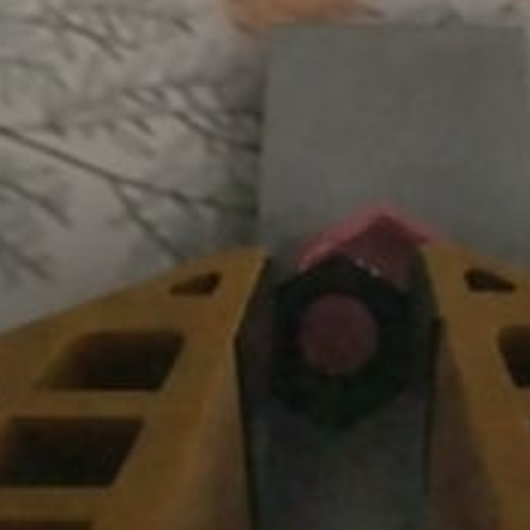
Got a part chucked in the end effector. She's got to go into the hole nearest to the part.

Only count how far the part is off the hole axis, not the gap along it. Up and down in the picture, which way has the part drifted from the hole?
Down

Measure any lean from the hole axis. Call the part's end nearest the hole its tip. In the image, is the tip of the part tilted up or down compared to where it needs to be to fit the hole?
up

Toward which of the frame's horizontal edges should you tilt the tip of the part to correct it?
Toward the bottom edge

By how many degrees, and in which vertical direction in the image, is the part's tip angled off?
10° up

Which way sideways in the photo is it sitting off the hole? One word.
left

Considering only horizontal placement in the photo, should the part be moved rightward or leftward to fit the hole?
It should be moved rightward.

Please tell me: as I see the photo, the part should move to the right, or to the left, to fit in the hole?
To the right
